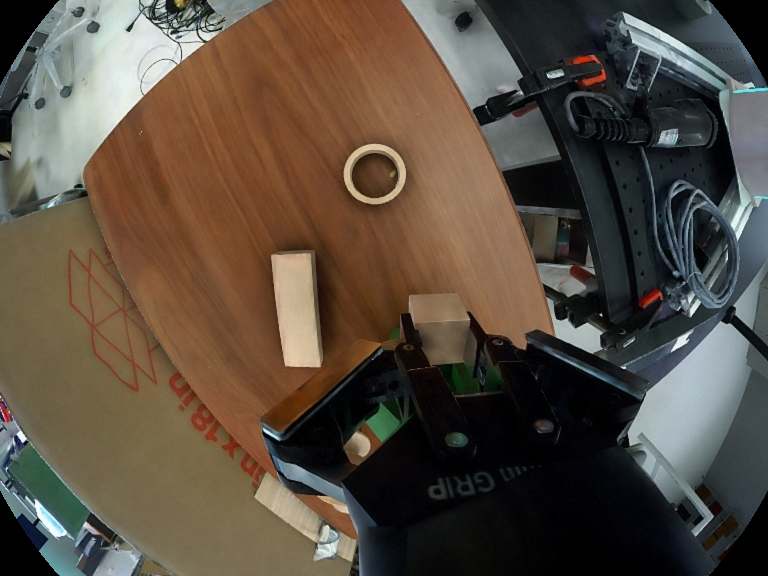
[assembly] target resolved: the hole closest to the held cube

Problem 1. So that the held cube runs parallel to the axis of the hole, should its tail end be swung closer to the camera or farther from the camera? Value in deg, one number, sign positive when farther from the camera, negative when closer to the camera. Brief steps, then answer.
Leading end at (434, 348)
20 mm back along its center line: (436, 319)
If it were straight, that would be at (436, 316)
The difference has a component of 2.3 px closer to the camera
At about 0.69 px/mm, that's 2.3 / 0.69 = 3.3 mm
Its tail end leans asin(3.3 / 20) = 9° that way, so its leading end points farther from the camera
Final answer: 9

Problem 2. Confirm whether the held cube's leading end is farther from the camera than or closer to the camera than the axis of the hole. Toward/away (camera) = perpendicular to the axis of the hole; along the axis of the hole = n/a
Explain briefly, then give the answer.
Leading end at (434, 348), hole at (432, 377)
Gap along the axis ≈ 14.6 mm
Pushed straight in, it lands at (432, 369)
Its miss has a component of 7.2 px farther from the camera
Scale that way ≈ 0.91 px/mm
Offset = 7.2 / 0.91 = 7.9 mm
Final answer: Farther

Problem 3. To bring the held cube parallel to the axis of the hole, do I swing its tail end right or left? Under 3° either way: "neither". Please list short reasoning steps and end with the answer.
Leading end at (434, 348)
20 mm back along its center line: (436, 319)
If it were straight, that would be at (436, 316)
The difference has a component of 0.7 px right
At about 1.81 px/mm, that's 0.7 / 1.81 = 0.4 mm
Its tail end leans asin(0.4 / 20) = 1° that way, so its leading end points left
Final answer: neither

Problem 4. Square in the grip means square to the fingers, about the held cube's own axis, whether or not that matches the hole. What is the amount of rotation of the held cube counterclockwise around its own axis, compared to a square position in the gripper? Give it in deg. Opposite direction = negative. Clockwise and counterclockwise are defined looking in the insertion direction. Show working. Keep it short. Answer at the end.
Across its leading end, its midline runs from (410, 349) to (457, 347)
Square in the fingers, that would run from (410, 349) to (457, 347)
So it's rolled about 0°
Final answer: 0
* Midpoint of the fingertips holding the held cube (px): (434, 327)
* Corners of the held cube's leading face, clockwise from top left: (407, 335), (452, 332), (463, 363), (413, 366)
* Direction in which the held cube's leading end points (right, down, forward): [0.02, 0.89, 0.45]
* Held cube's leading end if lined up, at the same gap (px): (433, 355)
